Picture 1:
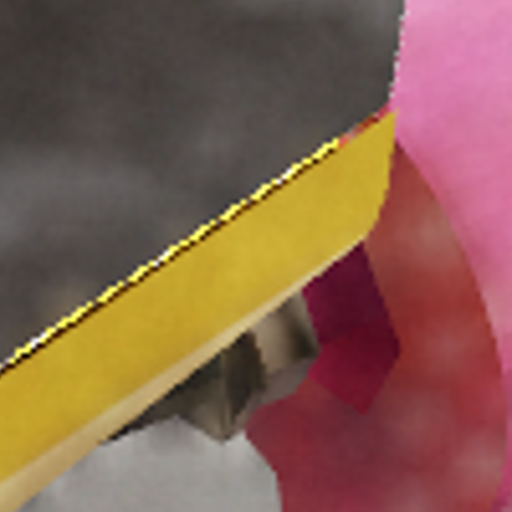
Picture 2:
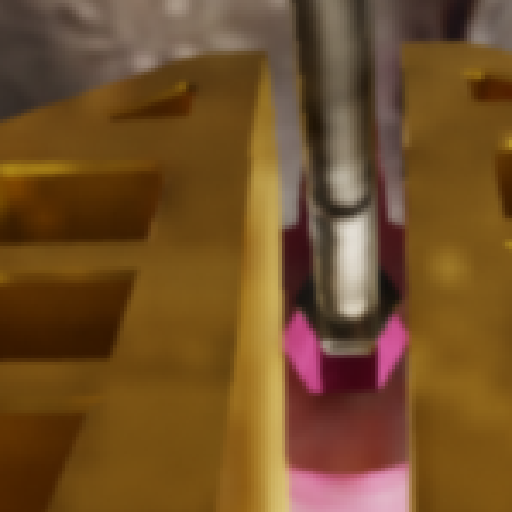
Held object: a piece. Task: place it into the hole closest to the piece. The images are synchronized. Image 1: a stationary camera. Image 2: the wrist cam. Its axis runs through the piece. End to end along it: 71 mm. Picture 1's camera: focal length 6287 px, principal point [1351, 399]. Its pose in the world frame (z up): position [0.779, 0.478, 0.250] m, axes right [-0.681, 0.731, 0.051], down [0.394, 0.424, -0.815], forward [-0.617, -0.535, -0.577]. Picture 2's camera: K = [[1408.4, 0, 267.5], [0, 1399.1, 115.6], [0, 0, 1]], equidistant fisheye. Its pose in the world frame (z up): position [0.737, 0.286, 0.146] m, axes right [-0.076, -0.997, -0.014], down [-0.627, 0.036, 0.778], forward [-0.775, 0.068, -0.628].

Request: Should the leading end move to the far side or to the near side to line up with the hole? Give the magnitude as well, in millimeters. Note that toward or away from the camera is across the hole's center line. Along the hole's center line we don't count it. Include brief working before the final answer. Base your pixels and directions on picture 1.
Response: Picture 1: leading end at [271, 319], hole at [321, 298]
Picture 2: leading end at [349, 321], hole at [344, 339]
Let g be the gap along the axis, d the offset away from picture 1's camera, and s the offset downward in picture 1
s ≈ -0.1 mm
In picture 1 it looks 2.5 mm out along the axis: 0.86 g + 0.51 d = 2.5
In picture 2 it looks 0.5 mm across the axis (right is positive): 0.78 d - 0.62 s = 0.5
Solving: g = 2.6 mm, d = 0.6 mm
=> Near side, 0.6 mm
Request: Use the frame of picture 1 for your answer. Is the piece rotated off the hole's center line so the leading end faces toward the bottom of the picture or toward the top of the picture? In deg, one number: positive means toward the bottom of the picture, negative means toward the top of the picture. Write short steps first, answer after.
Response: Leading end at [271, 319]
10 mm back along its center line: [93, 390]
If it were straight, that would be at [94, 406]
The difference has a component of 15.1 px toward the top of the picture
At about 22.64 px/mm, that's 15.1 / 22.64 = 0.7 mm
Its tail end leans asin(0.7 / 10) = 4° that way, so its leading end points toward the bottom of the picture
=> 4
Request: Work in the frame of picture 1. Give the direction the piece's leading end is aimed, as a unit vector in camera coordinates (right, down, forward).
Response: [0.67, -0.32, 0.66]
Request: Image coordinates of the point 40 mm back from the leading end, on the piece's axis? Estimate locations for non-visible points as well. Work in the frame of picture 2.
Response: [331, 33]
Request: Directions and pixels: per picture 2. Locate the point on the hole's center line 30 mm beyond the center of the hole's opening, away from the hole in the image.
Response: [330, 120]
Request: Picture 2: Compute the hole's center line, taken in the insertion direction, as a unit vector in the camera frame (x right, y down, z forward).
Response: [0.08, 0.63, 0.78]
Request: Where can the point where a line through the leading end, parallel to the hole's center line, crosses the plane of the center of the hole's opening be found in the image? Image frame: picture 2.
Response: [350, 336]
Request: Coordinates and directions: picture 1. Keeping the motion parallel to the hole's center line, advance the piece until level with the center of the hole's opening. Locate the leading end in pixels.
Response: [315, 298]
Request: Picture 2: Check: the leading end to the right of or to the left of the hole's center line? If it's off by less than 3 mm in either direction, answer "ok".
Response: ok
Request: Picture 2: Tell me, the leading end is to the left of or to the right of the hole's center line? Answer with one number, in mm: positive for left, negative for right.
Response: -0.5
